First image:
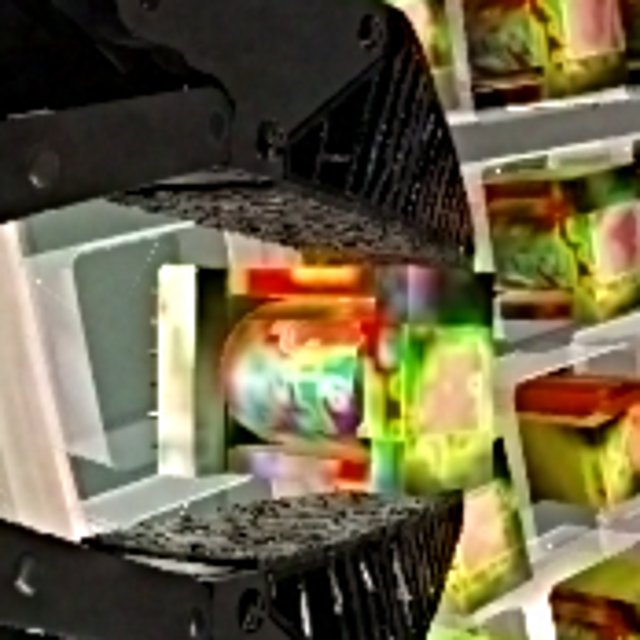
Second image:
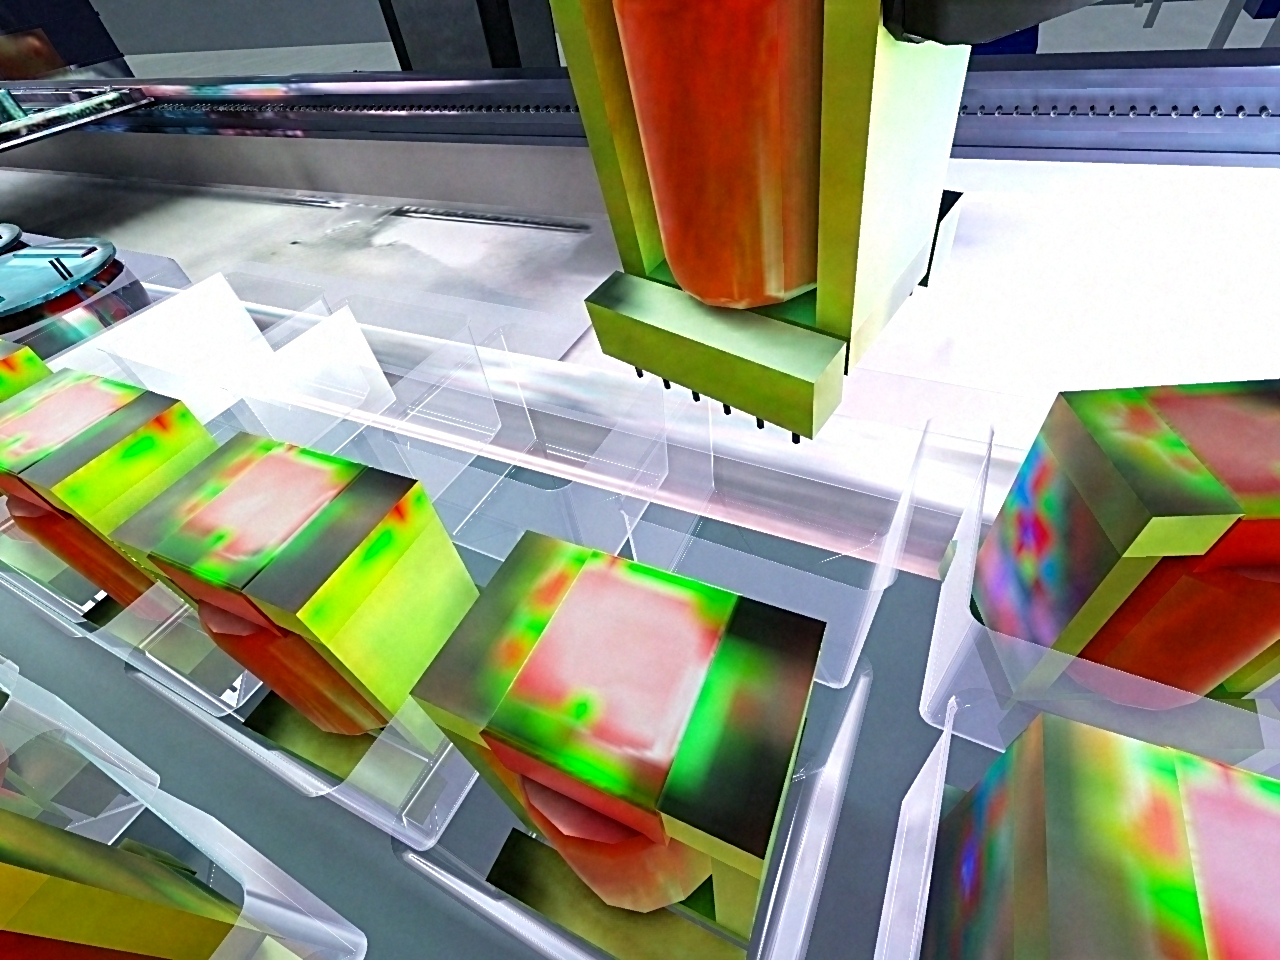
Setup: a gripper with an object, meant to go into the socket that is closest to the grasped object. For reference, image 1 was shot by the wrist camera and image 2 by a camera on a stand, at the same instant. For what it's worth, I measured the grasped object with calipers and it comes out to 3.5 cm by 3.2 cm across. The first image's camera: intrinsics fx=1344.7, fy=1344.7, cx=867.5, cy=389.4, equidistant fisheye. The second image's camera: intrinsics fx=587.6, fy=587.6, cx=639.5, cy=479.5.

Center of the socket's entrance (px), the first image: [186, 338]
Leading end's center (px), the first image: [220, 367]
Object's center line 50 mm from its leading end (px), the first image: [440, 379]
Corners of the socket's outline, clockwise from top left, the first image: [68, 250], [259, 207], [294, 417], [114, 479]
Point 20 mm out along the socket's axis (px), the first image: [240, 342]
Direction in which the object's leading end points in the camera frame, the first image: [-0.93, -0.04, 0.38]
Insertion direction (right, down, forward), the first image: [-0.84, -0.06, 0.54]
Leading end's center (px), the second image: [773, 335]
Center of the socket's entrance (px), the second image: [780, 453]
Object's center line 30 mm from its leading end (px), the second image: [762, 107]
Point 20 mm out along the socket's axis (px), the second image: [789, 344]
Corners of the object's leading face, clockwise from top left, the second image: [754, 253], [913, 293], [797, 445], [636, 376]
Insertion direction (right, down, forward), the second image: [0.11, 0.70, 0.71]
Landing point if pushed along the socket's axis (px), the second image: [767, 433]
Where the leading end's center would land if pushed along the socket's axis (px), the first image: [171, 362]

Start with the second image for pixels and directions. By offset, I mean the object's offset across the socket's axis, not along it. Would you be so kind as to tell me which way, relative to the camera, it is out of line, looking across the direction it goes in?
Away from the camera

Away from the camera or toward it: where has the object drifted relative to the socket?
Away from it

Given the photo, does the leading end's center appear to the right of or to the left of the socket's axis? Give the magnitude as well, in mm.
Left, 2 mm

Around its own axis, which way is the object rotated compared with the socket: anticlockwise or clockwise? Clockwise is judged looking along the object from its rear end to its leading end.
Clockwise

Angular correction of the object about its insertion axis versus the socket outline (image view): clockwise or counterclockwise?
counterclockwise

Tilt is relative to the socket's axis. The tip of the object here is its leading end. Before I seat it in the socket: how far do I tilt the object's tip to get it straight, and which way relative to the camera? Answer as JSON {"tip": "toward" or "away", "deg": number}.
{"tip": "toward", "deg": 9}

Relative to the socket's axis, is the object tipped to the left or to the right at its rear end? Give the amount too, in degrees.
Left, 5°

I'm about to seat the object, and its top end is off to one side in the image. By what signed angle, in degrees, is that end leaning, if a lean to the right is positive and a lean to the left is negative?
-5°

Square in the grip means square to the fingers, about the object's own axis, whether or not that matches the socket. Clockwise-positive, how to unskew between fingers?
+2°

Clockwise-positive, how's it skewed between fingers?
-2°

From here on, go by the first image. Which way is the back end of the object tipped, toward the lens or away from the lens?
Away from the lens

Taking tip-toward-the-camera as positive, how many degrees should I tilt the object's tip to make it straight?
-10 degrees

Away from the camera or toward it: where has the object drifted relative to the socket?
Toward it
